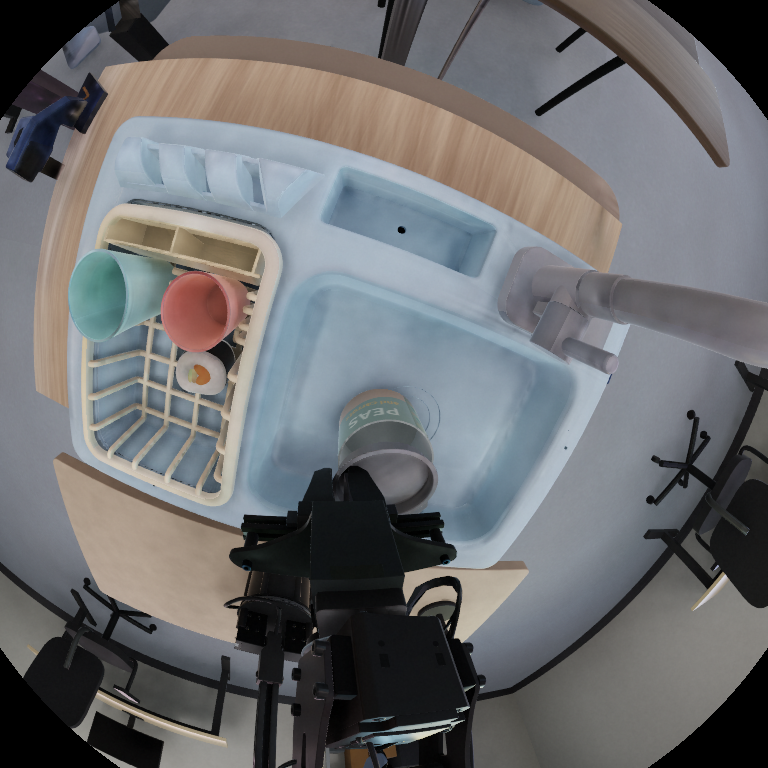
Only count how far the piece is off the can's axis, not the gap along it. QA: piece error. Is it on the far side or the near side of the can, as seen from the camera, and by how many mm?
Far side, 5.3 mm

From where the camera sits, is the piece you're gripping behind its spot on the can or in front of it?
Behind

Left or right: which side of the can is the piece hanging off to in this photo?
left

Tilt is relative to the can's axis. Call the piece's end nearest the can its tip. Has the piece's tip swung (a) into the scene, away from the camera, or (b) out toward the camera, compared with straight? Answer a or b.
b
